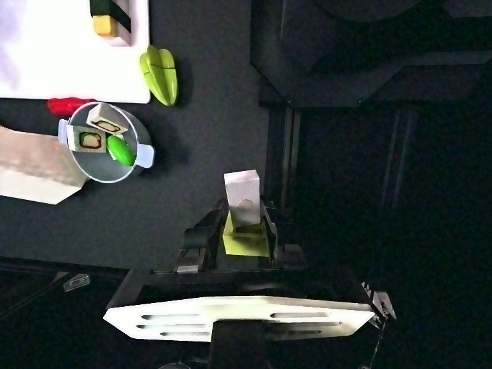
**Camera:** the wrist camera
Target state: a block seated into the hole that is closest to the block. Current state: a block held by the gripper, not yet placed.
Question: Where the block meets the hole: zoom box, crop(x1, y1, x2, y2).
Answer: crop(200, 150, 300, 250)
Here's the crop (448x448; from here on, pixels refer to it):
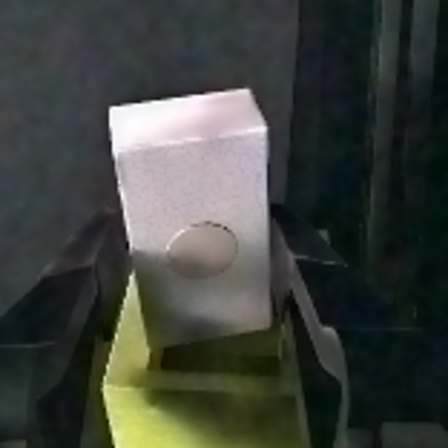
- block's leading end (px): (205, 314)
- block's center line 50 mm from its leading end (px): (191, 180)
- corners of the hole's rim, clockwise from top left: (157, 312), (281, 317), (281, 376), (146, 370)
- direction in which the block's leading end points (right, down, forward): [0.07, 0.82, 0.57]
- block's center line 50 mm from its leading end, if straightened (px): (195, 180)
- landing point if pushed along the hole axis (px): (205, 317)

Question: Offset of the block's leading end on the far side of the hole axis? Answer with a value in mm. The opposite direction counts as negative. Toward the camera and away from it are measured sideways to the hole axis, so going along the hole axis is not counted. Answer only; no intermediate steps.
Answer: +10.0

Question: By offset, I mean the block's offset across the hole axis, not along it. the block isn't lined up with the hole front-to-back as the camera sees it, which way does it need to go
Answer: forward, toward the camera

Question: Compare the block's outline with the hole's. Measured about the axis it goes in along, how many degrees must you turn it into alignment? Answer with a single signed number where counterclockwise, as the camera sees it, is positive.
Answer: -14.6 degrees

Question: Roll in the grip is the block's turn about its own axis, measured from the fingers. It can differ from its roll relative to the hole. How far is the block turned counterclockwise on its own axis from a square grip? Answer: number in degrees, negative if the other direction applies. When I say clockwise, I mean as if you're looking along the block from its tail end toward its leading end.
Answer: +8.6

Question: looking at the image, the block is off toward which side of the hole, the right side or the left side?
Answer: the left side
